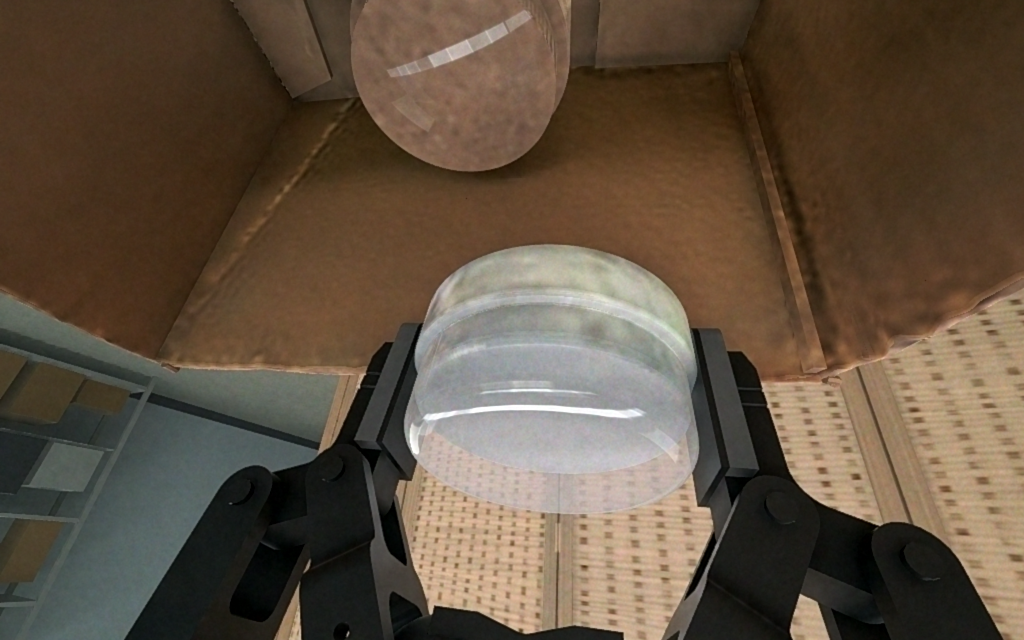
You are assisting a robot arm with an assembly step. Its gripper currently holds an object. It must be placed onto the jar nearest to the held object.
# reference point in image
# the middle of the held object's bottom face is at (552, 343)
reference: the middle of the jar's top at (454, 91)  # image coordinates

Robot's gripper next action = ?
Tilt the object's tail end 4° right and 11° away from the camera, pivoting on its leading end. Move the object 36.7 mm left and 24.3 mm toward the camera. Then slide it straight on.
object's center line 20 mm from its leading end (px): (548, 407)
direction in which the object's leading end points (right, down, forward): [0.12, -0.76, 0.64]
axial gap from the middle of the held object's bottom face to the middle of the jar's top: 69.0 mm
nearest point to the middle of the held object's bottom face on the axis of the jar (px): (411, 278)
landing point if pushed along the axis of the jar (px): (558, 170)
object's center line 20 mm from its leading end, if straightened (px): (550, 413)
